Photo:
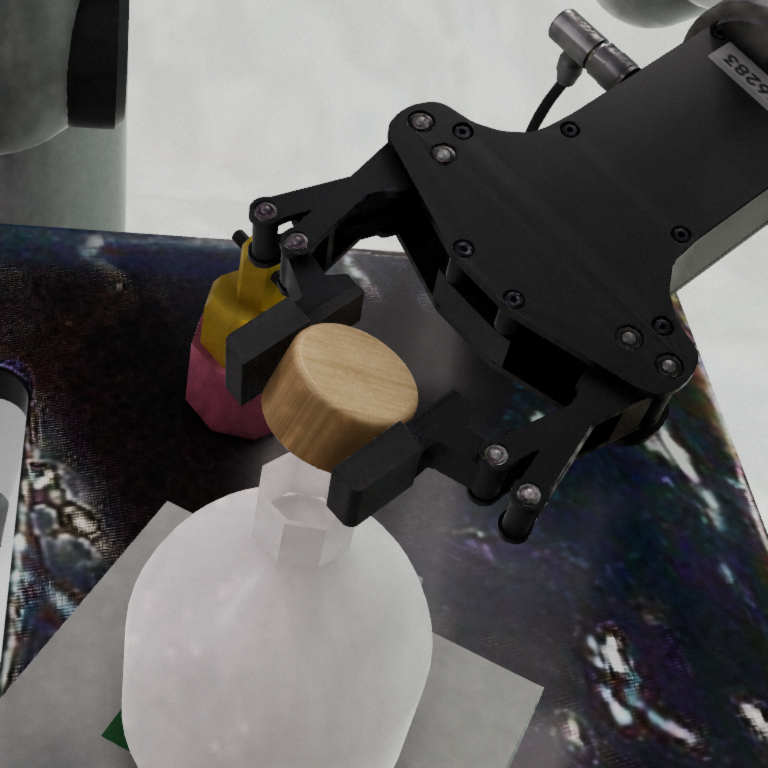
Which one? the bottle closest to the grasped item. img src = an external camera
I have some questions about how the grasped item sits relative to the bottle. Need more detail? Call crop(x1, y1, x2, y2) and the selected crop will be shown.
crop(190, 350, 450, 610)
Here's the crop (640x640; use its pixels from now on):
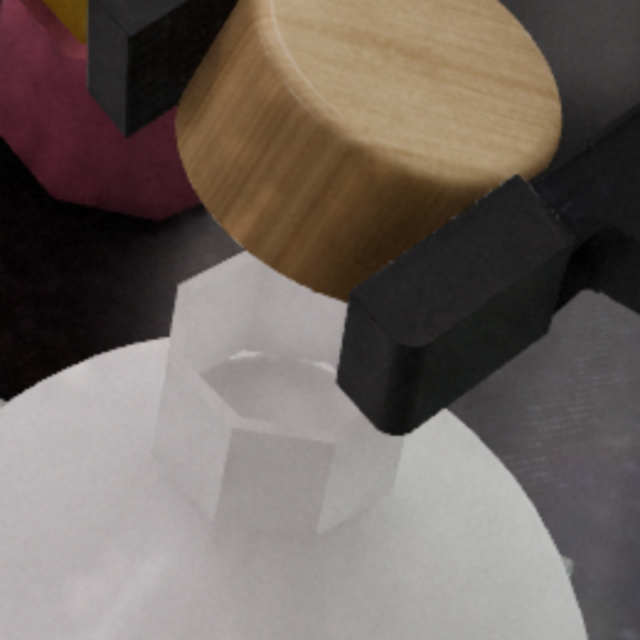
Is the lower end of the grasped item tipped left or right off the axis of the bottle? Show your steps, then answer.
Lower end at (329, 180)
10 mm back along its center line: (379, 103)
If it were straight, that would be at (345, 99)
The difference has a component of 34.0 px right
At about 11.66 px/mm, that's 34.0 / 11.66 = 2.9 mm
Its back end leans asin(2.9 / 10) = 17° that way, so its lower end points left
Answer: left
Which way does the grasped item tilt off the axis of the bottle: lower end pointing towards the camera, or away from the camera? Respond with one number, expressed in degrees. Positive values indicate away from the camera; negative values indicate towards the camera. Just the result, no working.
-5
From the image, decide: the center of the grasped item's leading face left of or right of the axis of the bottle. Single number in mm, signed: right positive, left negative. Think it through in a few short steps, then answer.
Lower end at (329, 180), bottle at (295, 341)
Gap along the axis ≈ 21.2 mm
Pushed straight on, it lands at (296, 339)
Its miss has a component of 1.1 px right
Scale that way ≈ 10.91 px/mm
Offset = 1.1 / 10.91 = 0.1 mm
Answer: 0.1
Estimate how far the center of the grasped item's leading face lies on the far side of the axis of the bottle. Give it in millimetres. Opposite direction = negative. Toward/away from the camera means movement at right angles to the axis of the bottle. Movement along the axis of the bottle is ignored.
0.2
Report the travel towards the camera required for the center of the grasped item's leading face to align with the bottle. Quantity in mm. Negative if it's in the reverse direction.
0.2
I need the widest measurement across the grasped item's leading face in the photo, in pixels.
339
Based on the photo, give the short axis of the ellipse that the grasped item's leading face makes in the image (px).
209
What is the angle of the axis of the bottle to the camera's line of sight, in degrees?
42
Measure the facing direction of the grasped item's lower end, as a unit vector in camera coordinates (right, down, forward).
[-0.46, 0.68, 0.58]
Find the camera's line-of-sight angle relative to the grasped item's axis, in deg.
52
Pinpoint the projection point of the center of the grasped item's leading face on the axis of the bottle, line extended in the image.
(327, 181)
